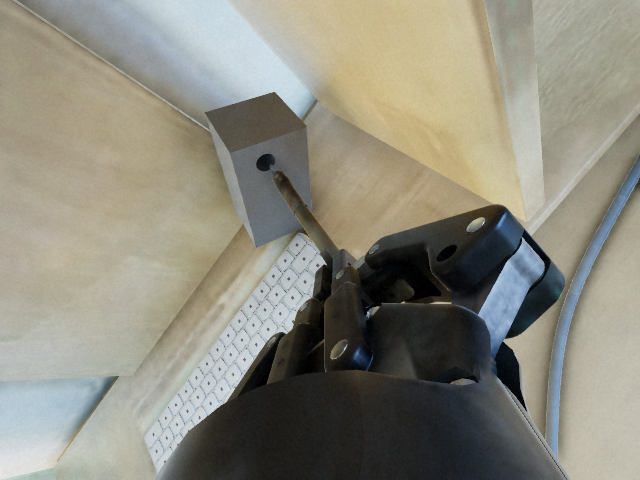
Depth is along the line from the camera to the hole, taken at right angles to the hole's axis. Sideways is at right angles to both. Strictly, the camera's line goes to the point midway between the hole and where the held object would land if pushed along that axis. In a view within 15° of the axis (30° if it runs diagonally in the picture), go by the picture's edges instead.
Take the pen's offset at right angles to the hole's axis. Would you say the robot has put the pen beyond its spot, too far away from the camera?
No
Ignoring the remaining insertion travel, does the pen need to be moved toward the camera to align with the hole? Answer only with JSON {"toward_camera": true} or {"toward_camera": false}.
{"toward_camera": false}
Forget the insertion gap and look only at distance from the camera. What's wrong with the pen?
Too close to the camera.
